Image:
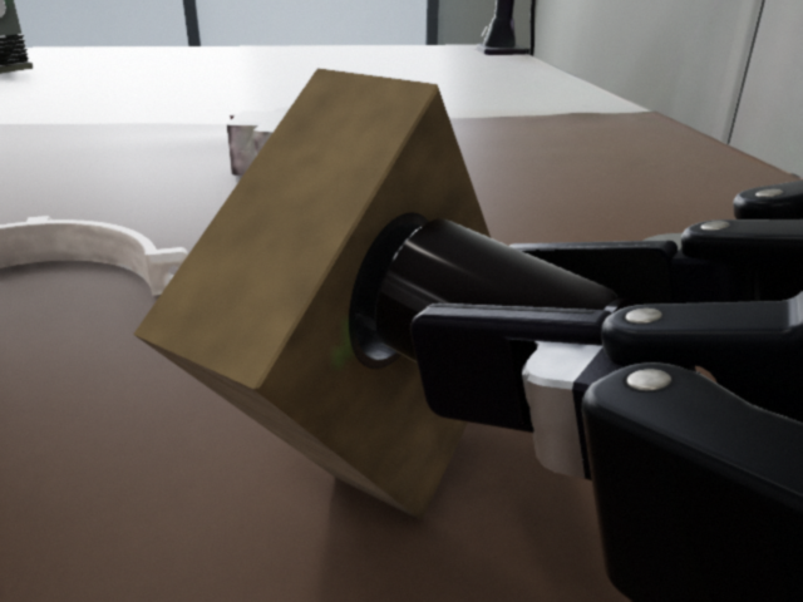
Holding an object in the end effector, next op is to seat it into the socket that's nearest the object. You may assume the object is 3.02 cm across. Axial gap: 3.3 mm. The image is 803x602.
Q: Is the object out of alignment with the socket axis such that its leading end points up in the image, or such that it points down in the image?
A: up
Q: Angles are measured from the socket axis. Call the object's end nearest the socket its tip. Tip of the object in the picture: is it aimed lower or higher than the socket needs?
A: higher
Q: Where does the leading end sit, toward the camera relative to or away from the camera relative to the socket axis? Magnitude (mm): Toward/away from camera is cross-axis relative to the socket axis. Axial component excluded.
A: 0.8 mm away
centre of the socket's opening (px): (397, 292)
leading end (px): (416, 282)
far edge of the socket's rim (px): (427, 300)
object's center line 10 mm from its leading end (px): (454, 301)
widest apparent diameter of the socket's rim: 142 px
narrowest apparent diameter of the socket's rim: 69 px
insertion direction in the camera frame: [-0.84, -0.27, 0.48]
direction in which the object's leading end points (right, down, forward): [-0.79, -0.40, 0.46]
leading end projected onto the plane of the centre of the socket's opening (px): (403, 278)
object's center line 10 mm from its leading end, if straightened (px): (456, 294)
